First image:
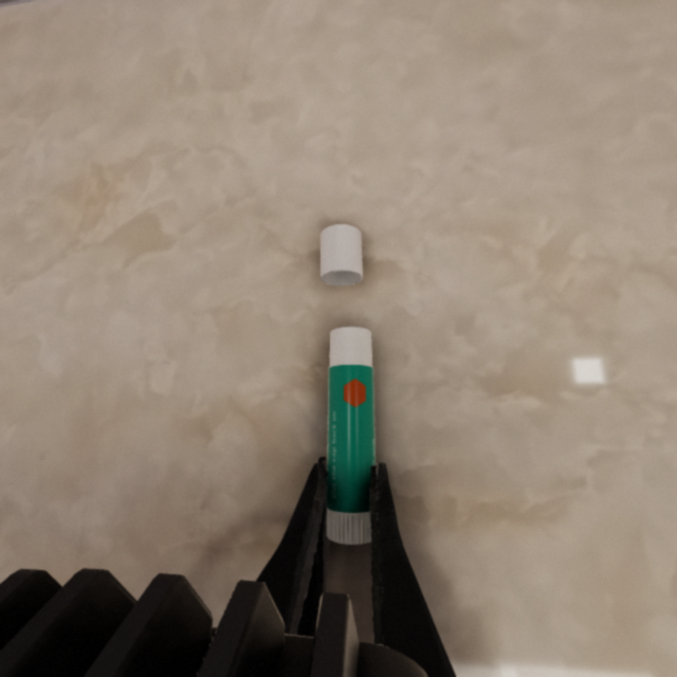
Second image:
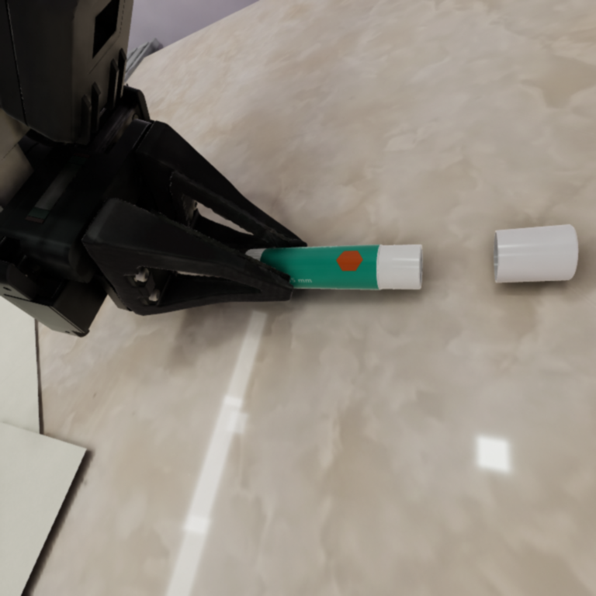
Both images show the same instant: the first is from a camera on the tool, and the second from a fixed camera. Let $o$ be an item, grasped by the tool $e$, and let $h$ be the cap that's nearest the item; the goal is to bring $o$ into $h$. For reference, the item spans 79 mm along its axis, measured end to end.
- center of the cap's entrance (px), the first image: (341, 278)
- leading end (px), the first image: (350, 332)
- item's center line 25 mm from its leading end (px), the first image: (351, 390)
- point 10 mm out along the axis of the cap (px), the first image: (341, 299)
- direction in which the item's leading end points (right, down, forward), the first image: [0.01, -0.96, 0.27]
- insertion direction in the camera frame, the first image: [-0.01, -0.98, 0.20]
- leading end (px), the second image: (421, 266)
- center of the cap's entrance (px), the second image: (495, 256)
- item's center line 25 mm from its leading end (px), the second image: (359, 267)
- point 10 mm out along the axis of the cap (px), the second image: (465, 258)
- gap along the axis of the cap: 25.8 mm
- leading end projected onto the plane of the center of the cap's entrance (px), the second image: (496, 263)
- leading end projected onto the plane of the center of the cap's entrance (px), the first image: (349, 276)
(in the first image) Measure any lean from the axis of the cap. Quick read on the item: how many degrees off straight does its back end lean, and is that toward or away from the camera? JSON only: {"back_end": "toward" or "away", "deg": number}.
{"back_end": "toward", "deg": 4}
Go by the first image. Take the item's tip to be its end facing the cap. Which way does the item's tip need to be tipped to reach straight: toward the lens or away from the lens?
Toward the lens, by 4°.
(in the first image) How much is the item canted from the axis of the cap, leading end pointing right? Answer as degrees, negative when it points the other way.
1
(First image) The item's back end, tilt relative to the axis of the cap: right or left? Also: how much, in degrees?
1° left
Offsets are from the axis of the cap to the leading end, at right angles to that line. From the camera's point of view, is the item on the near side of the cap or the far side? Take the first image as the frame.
The near side.
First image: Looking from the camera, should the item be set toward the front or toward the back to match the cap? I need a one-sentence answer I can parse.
It should be set toward the back.
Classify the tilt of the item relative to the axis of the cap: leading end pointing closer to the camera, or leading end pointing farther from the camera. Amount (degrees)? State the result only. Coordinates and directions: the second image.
3° farther
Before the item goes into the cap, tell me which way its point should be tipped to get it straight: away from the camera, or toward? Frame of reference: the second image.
Toward
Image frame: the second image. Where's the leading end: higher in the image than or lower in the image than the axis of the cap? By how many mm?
2.3 mm lower
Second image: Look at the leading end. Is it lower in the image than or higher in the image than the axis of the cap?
lower
